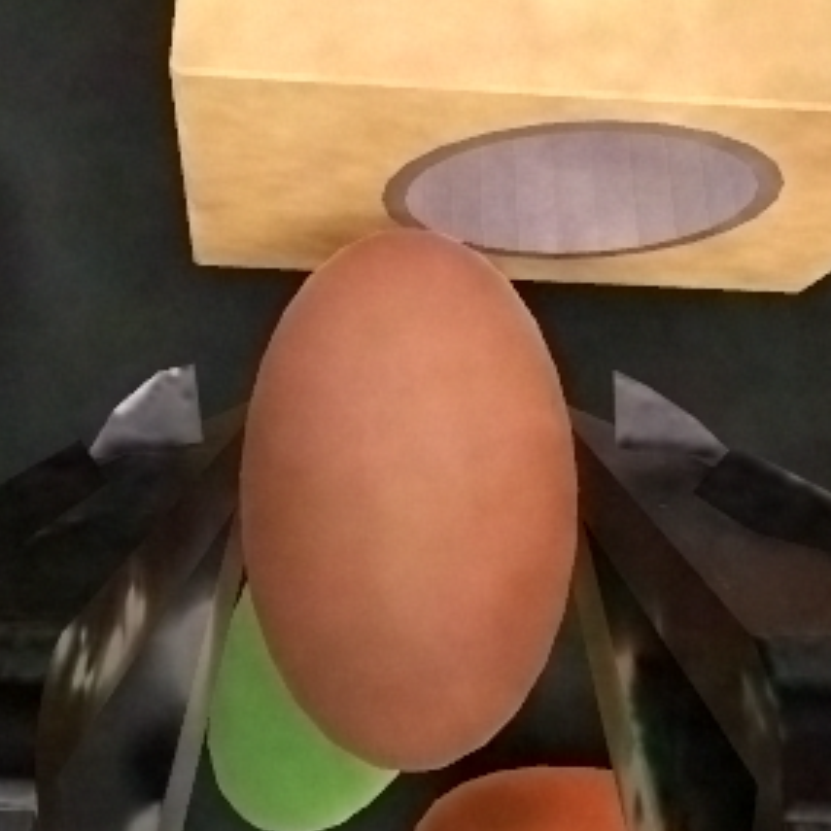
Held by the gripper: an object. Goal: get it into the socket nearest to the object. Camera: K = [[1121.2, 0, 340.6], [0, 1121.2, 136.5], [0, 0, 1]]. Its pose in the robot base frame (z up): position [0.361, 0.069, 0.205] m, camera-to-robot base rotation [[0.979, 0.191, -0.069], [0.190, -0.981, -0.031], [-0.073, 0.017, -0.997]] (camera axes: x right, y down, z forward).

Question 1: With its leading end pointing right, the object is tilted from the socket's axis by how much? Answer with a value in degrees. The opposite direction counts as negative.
0
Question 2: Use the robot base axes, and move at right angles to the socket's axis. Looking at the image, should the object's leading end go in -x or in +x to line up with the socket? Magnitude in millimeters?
+x, 21.2 mm
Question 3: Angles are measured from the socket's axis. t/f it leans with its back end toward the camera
false
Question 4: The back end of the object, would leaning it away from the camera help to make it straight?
No
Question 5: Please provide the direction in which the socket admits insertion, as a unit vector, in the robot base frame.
[-0.18, 0.88, -0.44]
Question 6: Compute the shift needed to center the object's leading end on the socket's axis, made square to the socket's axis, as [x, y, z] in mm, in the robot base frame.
[21.2, 4.6, 0.5]
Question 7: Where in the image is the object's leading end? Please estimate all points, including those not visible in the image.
[407, 229]
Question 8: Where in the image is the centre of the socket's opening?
[577, 199]
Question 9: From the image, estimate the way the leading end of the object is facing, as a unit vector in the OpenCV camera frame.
[0.01, -0.95, 0.30]
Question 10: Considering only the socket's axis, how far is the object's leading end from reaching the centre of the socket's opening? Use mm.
3.8 mm
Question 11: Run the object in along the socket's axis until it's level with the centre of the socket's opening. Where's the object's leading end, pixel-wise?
[407, 202]
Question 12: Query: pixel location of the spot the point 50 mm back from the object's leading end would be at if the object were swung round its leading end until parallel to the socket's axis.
[409, 658]
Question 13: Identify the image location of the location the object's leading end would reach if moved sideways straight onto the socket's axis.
[579, 228]
